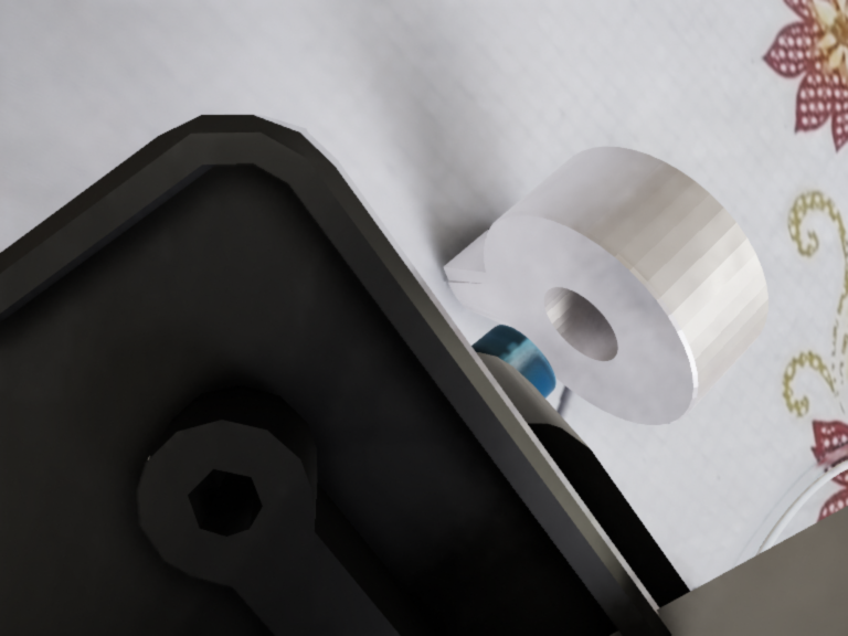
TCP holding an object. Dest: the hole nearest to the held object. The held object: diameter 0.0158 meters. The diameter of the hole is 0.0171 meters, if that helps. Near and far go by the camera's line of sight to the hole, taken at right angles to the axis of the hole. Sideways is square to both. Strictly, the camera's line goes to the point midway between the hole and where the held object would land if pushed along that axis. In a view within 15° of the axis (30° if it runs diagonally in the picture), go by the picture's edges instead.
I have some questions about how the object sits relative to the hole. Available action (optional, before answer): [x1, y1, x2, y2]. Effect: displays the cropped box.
[430, 180, 710, 460]
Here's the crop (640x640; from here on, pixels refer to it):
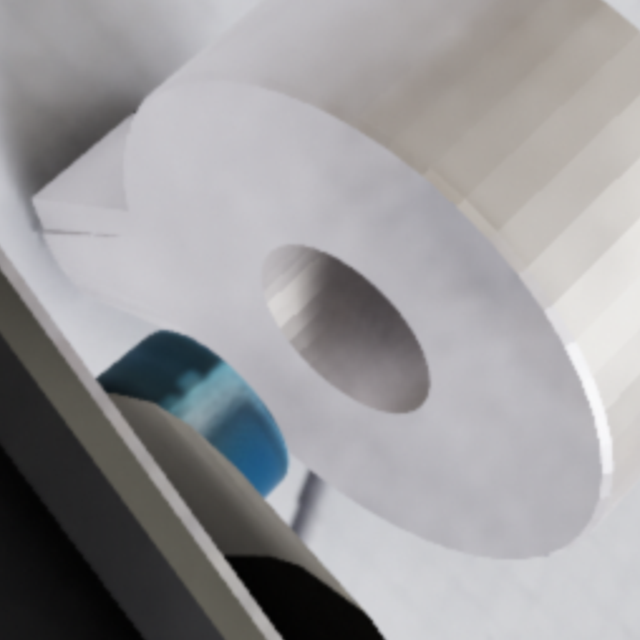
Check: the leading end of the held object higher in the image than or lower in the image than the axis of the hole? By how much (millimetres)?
higher, 2.4 mm
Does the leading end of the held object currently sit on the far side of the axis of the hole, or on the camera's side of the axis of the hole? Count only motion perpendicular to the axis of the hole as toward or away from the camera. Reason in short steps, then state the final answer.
Leading end at (217, 406), hole at (343, 330)
Gap along the axis ≈ 15.2 mm
Pushed straight in, it lands at (347, 283)
Its miss has a component of 35.6 px towards the camera
Scale that way ≈ 6.21 px/mm
Offset = 35.6 / 6.21 = 5.7 mm
Final answer: camera's side
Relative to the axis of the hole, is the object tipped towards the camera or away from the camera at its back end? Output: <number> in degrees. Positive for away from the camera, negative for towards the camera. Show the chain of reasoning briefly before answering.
Leading end at (217, 406)
10 mm back along its center line: (123, 492)
If it were straight, that would be at (125, 492)
The difference has a component of 1.7 px away from the camera
At about 4.82 px/mm, that's 1.7 / 4.82 = 0.4 mm
Its back end leans asin(0.4 / 10) = 2° that way, so its leading end points towards the camera
Final answer: 2
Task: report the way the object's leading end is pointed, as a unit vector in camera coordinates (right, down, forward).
[0.72, -0.61, 0.33]
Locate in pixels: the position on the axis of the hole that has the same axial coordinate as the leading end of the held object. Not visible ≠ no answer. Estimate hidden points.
(217, 450)
